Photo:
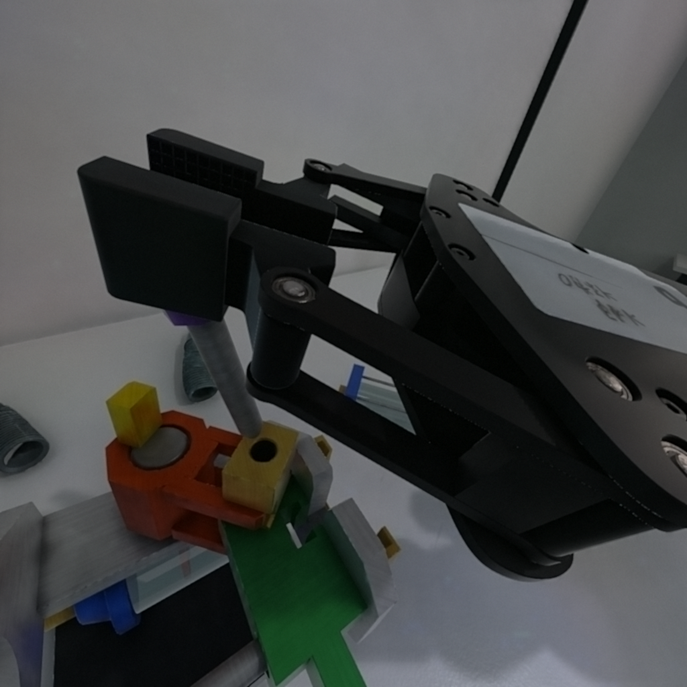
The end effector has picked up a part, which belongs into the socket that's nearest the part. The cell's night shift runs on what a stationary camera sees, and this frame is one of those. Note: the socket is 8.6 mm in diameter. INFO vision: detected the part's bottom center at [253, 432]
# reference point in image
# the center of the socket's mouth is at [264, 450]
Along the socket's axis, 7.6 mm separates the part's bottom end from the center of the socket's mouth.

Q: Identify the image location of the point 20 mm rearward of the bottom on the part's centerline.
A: [237, 396]

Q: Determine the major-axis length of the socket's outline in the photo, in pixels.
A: 26

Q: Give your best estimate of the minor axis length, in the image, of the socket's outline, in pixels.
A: 21

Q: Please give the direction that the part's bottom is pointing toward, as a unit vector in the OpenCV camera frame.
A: [0.02, 0.72, 0.69]

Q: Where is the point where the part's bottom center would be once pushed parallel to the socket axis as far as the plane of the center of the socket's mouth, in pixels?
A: [252, 446]

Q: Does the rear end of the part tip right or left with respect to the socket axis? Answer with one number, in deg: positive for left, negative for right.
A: 13

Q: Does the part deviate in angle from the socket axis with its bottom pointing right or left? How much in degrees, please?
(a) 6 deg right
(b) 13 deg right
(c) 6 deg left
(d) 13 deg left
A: b

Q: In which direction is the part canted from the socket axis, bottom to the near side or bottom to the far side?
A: Far side

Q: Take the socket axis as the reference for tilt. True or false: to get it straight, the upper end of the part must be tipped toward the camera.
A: False

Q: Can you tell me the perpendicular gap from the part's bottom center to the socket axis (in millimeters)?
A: 4.2
